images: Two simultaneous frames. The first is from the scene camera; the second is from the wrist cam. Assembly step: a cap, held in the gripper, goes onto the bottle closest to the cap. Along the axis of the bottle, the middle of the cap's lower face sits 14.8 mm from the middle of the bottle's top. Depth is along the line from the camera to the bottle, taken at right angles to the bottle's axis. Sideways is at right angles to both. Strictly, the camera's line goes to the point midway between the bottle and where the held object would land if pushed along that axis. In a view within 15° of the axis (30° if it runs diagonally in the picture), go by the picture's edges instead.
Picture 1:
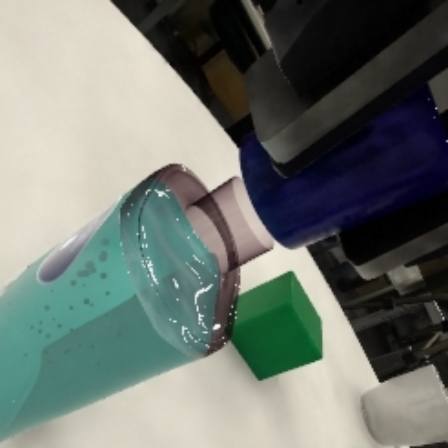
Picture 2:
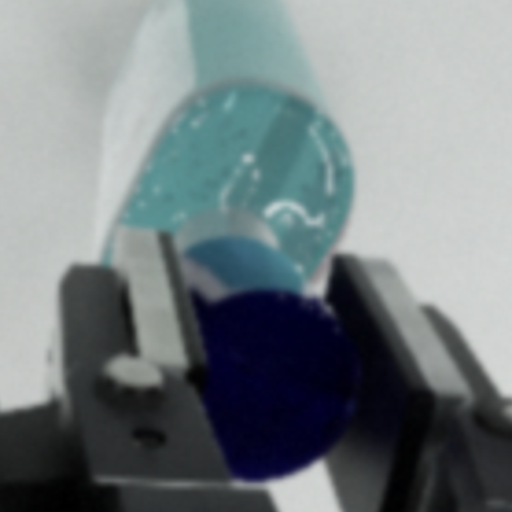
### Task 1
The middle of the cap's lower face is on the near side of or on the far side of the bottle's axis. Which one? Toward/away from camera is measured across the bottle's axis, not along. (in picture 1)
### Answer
far side

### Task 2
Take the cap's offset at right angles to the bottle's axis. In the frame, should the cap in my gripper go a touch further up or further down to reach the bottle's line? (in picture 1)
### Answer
down

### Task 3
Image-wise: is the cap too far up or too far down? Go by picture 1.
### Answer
Too far up

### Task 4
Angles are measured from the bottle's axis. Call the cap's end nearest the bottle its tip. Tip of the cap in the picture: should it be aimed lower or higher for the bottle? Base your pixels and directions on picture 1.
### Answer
lower

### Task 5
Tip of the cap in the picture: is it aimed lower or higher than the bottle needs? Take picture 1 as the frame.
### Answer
higher

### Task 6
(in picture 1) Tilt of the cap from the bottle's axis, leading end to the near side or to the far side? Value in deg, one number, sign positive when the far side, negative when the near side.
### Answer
+9

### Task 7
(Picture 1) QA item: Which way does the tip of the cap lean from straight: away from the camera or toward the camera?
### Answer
The tip leans 9° away from the camera.
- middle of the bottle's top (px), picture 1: (208, 239)
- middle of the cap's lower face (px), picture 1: (273, 193)
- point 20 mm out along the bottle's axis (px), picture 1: (301, 185)
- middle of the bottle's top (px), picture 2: (223, 259)
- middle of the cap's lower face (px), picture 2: (228, 318)
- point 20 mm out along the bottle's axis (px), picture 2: (231, 322)
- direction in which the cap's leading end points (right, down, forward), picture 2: [0.07, -0.20, 0.98]
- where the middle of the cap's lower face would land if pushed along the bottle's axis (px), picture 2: (223, 271)
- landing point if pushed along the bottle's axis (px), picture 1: (207, 232)
